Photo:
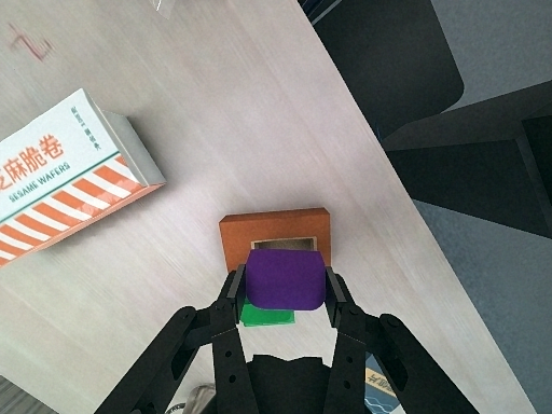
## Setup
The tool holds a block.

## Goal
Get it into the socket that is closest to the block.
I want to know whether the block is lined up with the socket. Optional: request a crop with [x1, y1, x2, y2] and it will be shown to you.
[230, 190, 360, 320]
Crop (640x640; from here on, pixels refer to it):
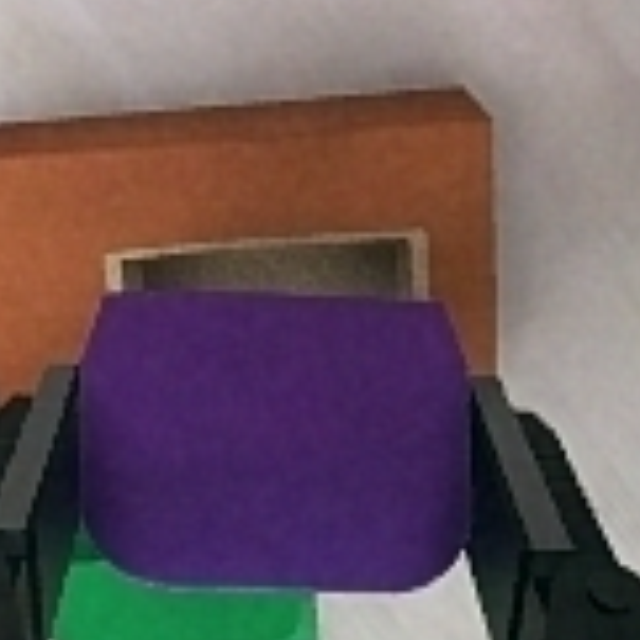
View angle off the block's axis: 37°
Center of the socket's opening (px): (269, 313)
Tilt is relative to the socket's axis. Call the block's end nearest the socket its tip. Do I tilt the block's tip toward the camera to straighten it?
No.
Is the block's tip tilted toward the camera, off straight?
Yes.
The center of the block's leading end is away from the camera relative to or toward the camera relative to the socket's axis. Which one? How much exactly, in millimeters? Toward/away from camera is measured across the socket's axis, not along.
Toward, 8.1 mm
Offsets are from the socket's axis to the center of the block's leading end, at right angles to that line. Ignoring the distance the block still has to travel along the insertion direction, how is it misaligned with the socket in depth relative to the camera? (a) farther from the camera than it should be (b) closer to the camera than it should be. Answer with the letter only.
b
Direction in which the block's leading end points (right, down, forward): [0.03, -0.32, 0.95]
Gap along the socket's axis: 31.6 mm
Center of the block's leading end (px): (271, 362)
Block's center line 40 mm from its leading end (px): (275, 540)
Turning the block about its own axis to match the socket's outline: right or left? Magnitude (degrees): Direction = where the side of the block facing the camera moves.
Left, 6°
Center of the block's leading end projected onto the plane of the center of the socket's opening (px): (268, 281)
